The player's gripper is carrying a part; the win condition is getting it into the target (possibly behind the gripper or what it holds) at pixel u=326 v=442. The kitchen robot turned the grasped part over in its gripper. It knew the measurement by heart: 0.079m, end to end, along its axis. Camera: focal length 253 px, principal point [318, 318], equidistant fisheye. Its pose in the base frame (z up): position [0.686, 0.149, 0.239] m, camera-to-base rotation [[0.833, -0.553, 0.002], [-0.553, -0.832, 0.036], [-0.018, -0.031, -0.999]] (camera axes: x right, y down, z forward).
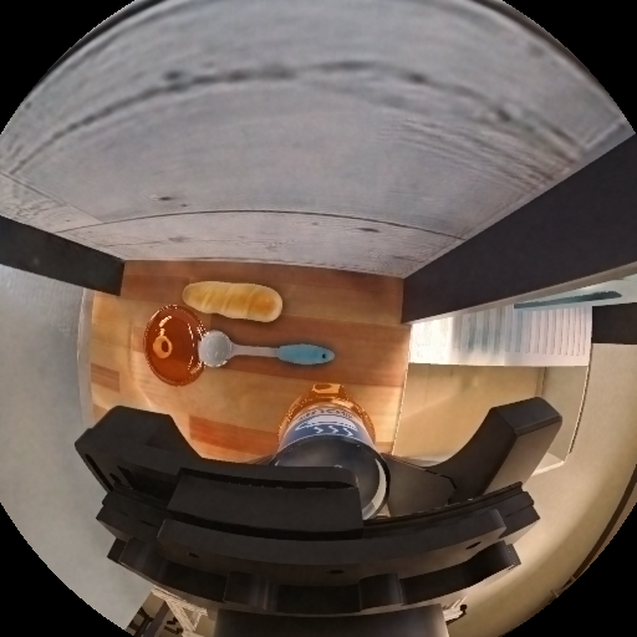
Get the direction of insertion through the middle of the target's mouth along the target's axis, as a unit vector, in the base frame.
[0.00, 0.00, -1.00]
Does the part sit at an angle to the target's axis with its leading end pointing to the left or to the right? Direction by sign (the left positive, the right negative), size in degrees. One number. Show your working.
Leading end at [326, 439]
30 mm back along its center line: [326, 454]
If it were straight, that would be at [326, 457]
The difference has a component of 0.1 px to the left
At about 1.43 px/mm, that's 0.1 / 1.43 = 0.1 mm
Its rear end leans asin(0.1 / 30) = 0° that way
=> 0
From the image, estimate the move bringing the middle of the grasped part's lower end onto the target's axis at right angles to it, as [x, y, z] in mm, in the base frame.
[-3.4, -5.1, 0.0]
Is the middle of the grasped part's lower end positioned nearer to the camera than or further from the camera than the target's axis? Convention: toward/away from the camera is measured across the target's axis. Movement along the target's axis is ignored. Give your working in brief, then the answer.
Leading end at [326, 439], target at [326, 442]
Gap along the axis ≈ 8.3 mm
Pushed straight in, it lands at [326, 435]
Its miss has a component of 6.4 px nearer to the camera
Scale that way ≈ 1.03 px/mm
Offset = 6.4 / 1.03 = 6.2 mm
=> nearer
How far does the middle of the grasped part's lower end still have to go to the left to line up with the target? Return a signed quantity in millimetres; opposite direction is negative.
0.2
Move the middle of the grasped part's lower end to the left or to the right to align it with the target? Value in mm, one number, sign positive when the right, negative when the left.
-0.2
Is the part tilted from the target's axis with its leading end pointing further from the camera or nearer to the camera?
further
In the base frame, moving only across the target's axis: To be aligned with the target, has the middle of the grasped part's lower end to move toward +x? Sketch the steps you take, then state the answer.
Move to the right ≈ -0.2 mm, along [0.85, -0.53, 0.00]
Move further from the camera ≈ 6.2 mm, along [-0.53, -0.85, 0.00]
x: -0.2 × 0.85 + 6.2 × -0.53 = -3.5 mm
=> no
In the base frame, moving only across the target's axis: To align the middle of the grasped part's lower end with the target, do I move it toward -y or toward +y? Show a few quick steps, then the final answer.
Move to the right ≈ -0.2 mm, along [0.85, -0.53, 0.00]
Move further from the camera ≈ 6.2 mm, along [-0.53, -0.85, 0.00]
y: -0.2 × -0.53 + 6.2 × -0.85 = -5.2 mm
=> -y
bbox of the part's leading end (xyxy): [286, 401, 366, 473]
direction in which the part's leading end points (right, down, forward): [0.02, 0.11, 0.99]
